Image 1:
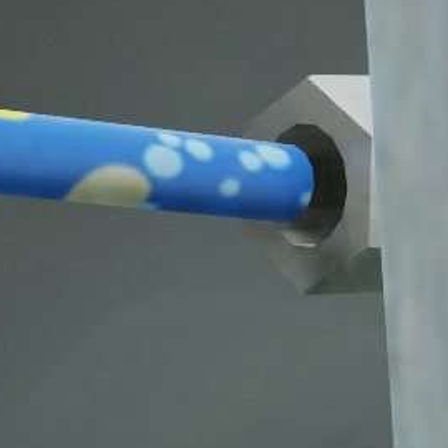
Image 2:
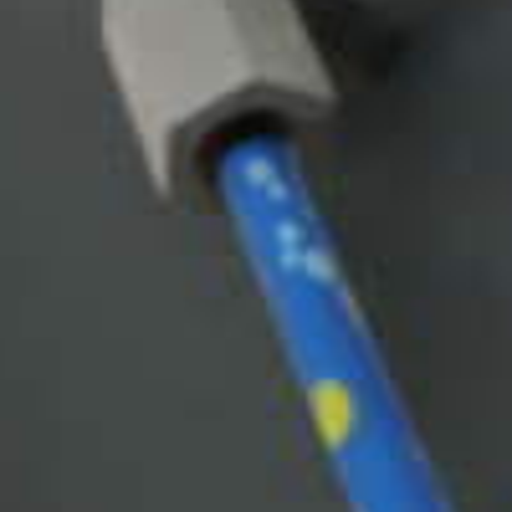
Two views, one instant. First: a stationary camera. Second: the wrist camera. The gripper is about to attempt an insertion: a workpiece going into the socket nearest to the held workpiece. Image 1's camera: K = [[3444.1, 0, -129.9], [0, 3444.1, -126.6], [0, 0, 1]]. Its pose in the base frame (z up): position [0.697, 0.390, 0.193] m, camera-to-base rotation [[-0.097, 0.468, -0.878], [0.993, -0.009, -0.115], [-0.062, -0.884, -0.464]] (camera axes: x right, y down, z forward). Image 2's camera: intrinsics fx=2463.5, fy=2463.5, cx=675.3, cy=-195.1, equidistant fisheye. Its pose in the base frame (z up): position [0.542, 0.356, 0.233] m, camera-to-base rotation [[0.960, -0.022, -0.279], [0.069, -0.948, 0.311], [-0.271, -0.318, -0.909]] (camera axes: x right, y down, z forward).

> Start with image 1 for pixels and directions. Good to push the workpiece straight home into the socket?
No. Tilt the workpiece's tail end 5° toward the bottom of the picture and 5° to the far side, pivoting on its leading end. Then guide it straight in.
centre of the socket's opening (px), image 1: (304, 185)
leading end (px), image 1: (285, 183)
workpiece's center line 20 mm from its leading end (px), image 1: (124, 165)
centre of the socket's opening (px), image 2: (250, 151)
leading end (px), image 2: (254, 167)
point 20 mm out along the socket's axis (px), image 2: (314, 302)
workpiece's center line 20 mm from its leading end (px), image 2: (311, 303)
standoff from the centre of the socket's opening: 2.1 mm
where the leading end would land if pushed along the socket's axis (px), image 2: (248, 152)
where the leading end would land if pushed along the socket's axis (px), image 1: (303, 183)
